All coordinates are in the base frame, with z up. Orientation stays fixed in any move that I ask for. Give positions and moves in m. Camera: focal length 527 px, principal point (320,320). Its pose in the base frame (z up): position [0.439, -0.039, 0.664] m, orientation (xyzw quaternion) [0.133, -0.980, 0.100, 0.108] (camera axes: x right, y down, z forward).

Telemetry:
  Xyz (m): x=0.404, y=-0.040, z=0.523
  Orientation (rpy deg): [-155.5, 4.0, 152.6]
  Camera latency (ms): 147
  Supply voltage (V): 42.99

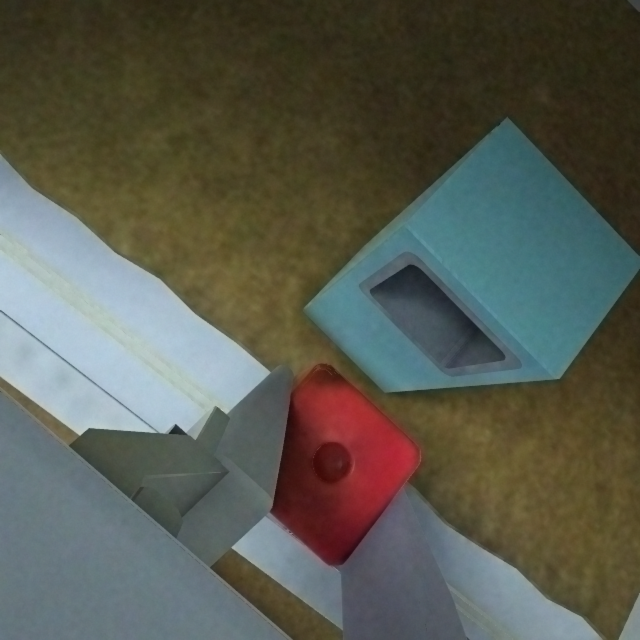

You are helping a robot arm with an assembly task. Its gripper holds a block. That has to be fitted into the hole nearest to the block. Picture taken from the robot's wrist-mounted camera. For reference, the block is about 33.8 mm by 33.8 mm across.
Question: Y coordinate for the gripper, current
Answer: -0.040

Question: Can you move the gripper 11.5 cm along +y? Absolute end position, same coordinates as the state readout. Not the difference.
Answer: x=0.404, y=0.075, z=0.523

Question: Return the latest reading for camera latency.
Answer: 147 ms

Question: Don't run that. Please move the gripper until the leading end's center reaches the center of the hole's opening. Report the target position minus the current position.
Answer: x=-0.015, y=-0.028, z=0.000
